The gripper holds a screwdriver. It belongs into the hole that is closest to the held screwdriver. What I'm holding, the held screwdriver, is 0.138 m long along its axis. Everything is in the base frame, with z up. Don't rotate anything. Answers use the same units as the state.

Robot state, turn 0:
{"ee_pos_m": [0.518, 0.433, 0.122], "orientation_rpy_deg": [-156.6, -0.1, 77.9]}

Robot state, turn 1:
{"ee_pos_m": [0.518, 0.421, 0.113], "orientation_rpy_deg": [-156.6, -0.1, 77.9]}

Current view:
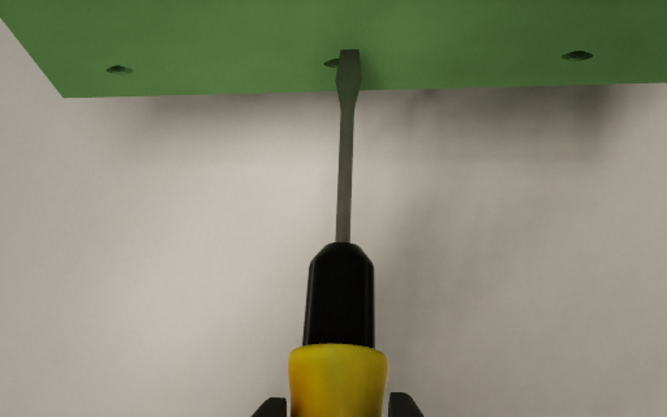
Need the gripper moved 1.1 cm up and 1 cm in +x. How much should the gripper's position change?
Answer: [0.010, 0.000, 0.011]
